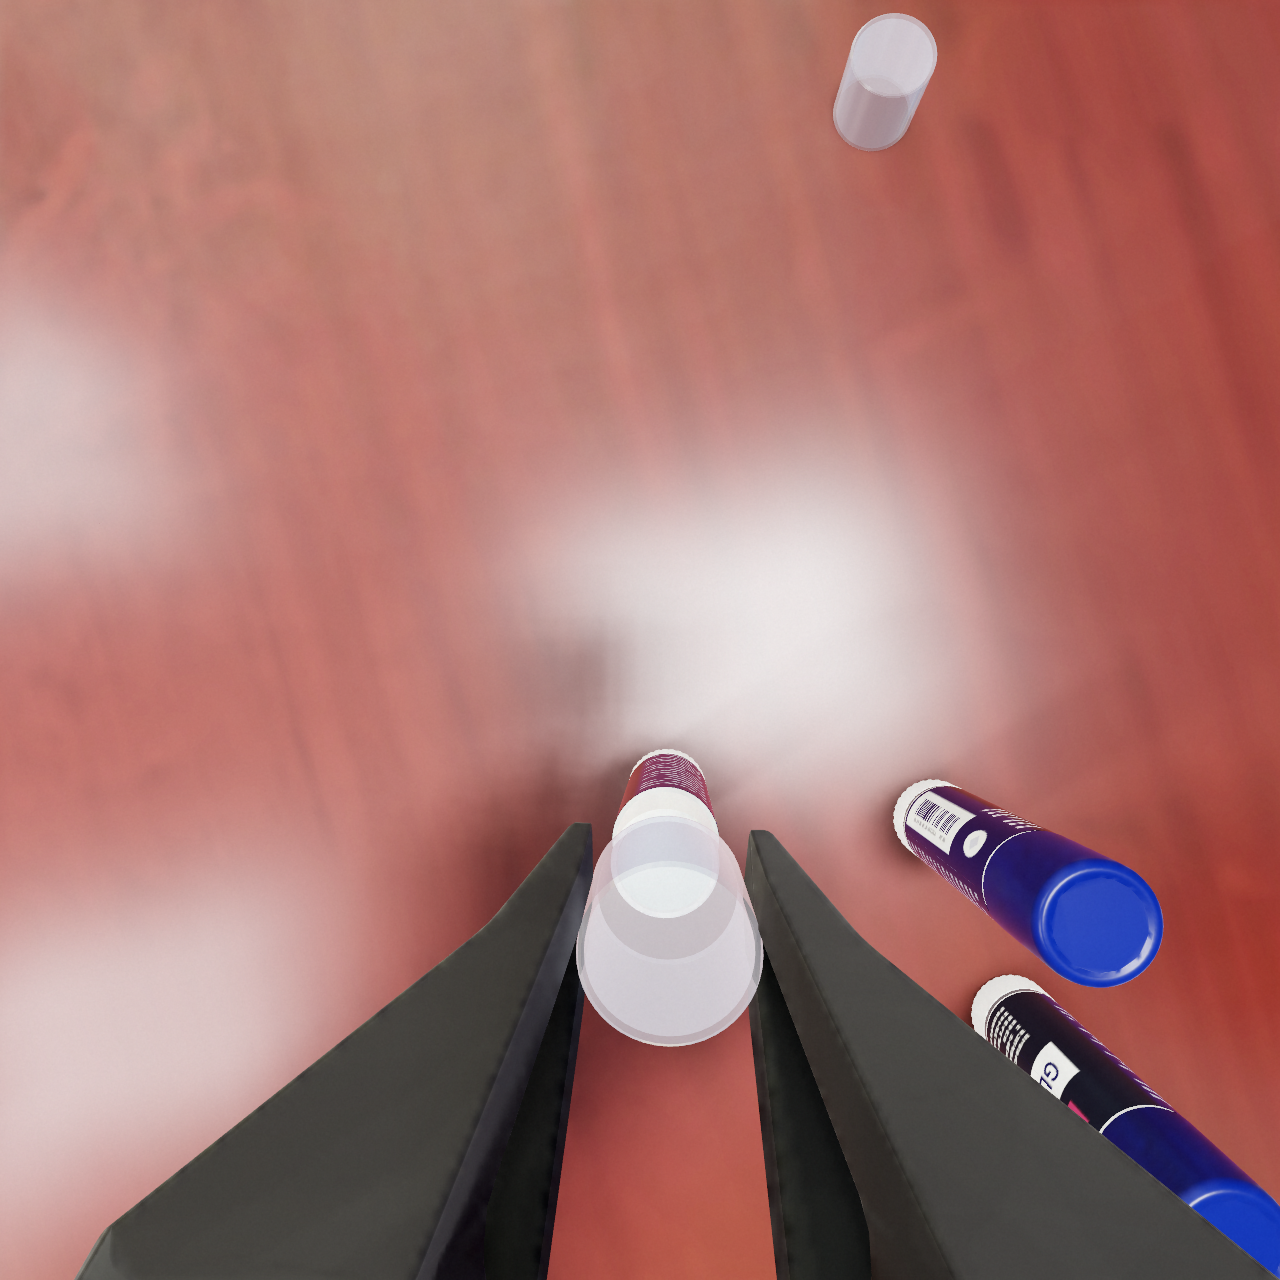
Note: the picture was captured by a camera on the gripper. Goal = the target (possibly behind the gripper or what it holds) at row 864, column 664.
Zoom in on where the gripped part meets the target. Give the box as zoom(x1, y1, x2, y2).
zoom(490, 720, 820, 1050)
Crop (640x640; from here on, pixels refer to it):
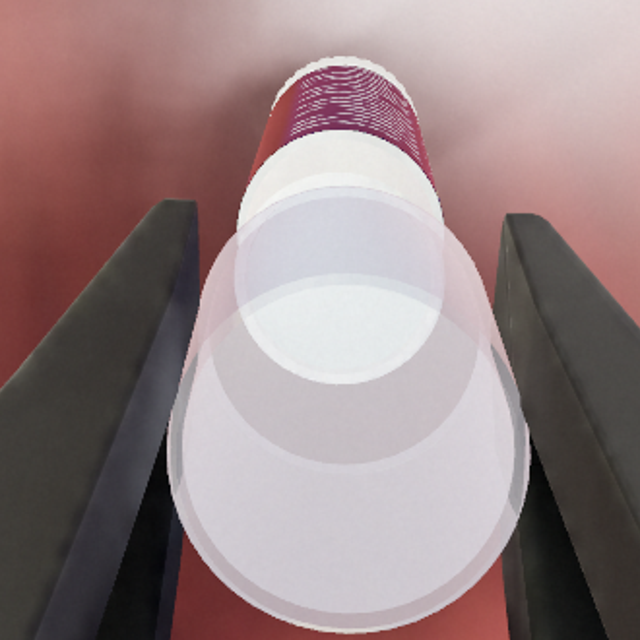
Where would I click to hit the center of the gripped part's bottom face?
(344, 330)
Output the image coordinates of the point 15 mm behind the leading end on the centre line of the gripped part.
(346, 401)
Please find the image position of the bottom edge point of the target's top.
(339, 386)
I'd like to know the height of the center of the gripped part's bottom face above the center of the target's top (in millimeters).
30
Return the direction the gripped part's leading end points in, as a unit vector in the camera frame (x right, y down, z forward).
[0.02, -0.02, 1.00]
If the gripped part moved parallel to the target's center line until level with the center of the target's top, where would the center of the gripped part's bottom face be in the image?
(345, 241)
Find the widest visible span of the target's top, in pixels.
215
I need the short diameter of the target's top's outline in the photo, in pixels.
208
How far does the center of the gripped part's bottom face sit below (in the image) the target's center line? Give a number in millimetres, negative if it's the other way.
-4
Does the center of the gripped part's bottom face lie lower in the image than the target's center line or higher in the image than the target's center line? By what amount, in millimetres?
4 mm higher
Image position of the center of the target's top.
(339, 279)
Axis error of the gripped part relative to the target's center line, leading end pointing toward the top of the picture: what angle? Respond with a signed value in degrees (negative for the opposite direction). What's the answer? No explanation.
2
